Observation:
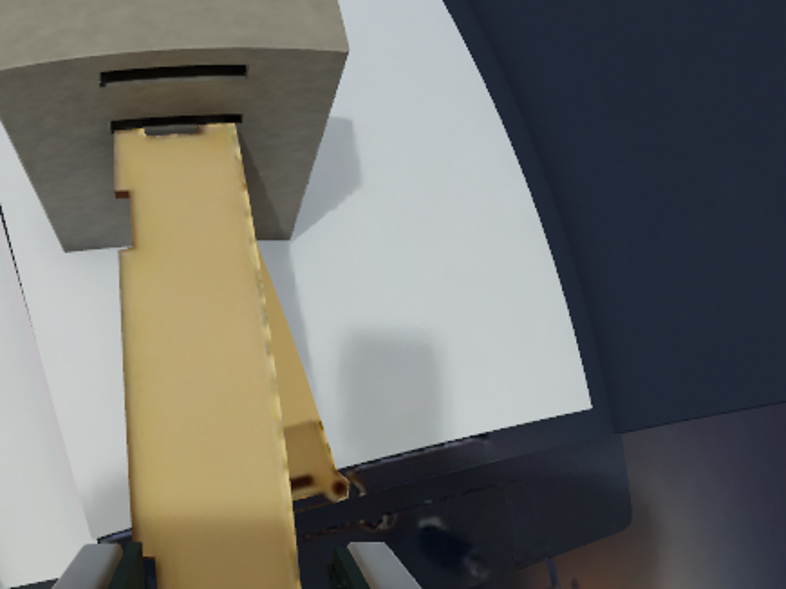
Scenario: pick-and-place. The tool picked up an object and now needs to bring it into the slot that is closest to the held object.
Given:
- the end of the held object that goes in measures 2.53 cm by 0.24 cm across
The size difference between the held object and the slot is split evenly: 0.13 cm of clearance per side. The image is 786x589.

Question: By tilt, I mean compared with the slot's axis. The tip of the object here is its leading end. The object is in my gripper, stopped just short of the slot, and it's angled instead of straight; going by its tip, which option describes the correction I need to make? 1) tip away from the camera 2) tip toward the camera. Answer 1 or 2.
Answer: 2
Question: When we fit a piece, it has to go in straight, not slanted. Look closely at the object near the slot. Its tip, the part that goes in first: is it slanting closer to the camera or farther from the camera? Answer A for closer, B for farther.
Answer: B
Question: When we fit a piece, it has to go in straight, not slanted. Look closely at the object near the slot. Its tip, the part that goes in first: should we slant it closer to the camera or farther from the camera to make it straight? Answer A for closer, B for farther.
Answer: A
